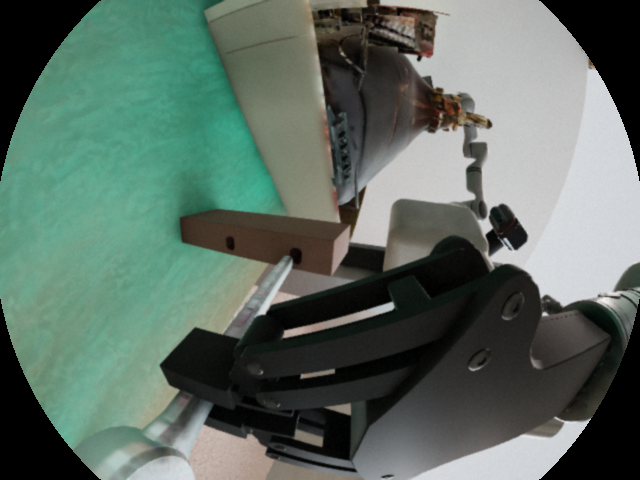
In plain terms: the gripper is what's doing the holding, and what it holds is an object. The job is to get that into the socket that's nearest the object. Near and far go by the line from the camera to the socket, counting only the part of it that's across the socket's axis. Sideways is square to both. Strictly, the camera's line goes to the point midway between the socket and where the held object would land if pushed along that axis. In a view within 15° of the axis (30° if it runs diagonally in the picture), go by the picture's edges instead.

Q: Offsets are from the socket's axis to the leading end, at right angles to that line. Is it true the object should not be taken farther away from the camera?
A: Yes
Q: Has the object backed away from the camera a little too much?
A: Yes
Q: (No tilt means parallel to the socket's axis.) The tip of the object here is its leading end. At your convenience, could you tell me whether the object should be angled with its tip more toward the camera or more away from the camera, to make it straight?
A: Toward
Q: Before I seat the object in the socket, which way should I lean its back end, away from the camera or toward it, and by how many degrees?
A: Away from the camera, by 10.8 degrees.
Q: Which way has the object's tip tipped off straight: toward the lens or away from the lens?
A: Away from the lens, by 10.8°.
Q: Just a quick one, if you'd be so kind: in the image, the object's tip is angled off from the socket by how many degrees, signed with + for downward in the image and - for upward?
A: -7.2°
